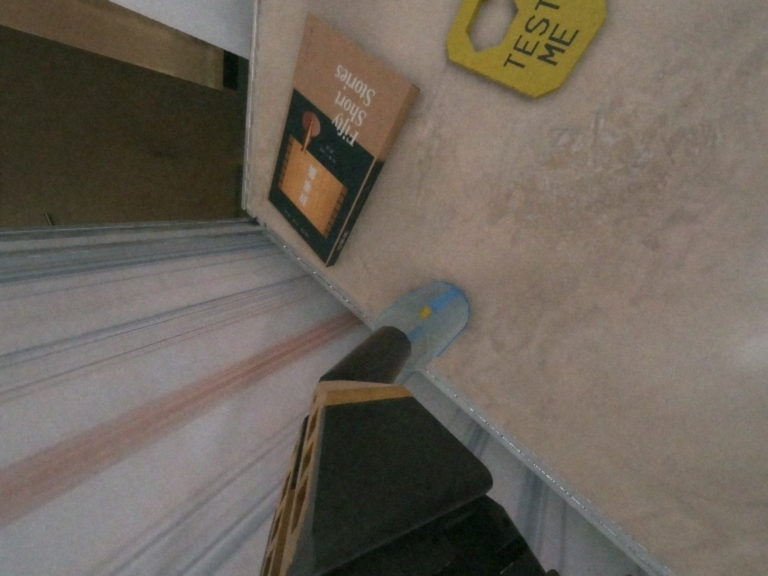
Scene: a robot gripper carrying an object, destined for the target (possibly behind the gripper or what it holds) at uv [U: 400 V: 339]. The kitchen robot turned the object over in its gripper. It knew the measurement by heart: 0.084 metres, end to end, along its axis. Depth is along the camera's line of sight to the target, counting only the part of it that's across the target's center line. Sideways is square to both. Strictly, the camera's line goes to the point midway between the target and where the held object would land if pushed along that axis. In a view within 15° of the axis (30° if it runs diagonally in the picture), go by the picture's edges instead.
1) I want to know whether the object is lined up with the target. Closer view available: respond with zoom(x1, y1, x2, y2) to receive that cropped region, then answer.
zoom(310, 270, 450, 410)
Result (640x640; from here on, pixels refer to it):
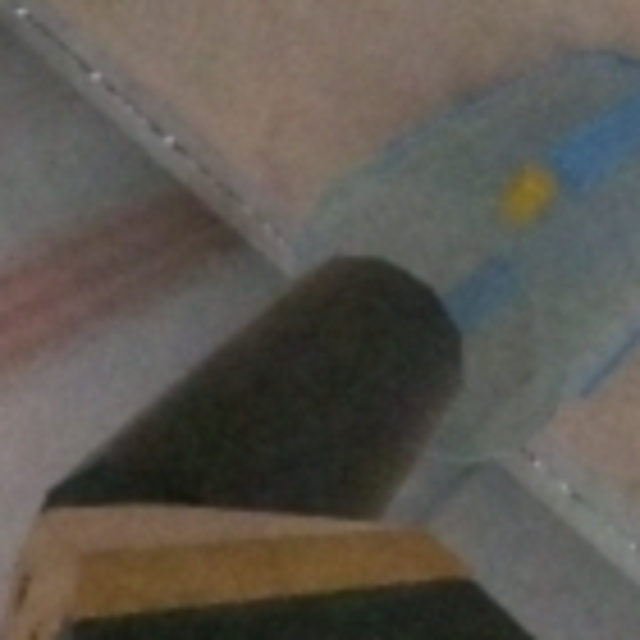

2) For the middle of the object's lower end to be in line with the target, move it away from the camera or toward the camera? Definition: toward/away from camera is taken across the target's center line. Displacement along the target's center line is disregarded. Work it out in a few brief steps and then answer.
Leading end at (368, 350), target at (412, 319)
Gap along the axis ≈ 5.4 mm
Pushed straight in, it lands at (387, 336)
Its miss has a component of 30.6 px away from the camera
Scale that way ≈ 4.46 px/mm
Offset = 30.6 / 4.46 = 6.9 mm
=> toward

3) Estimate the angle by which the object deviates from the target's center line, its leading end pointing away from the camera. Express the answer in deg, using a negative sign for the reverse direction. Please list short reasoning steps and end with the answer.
Leading end at (368, 350)
30 mm back along its center line: (292, 438)
If it were straight, that would be at (247, 441)
The difference has a component of 32.6 px toward the camera
At about 4.56 px/mm, that's 32.6 / 4.56 = 7.1 mm
Its tail end leans asin(7.1 / 30) = 14° that way, so its leading end points away from the camera
=> +14

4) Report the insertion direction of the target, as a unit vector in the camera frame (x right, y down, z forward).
[0.59, -0.25, 0.76]

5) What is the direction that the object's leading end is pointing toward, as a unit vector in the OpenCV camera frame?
[0.37, -0.20, 0.91]
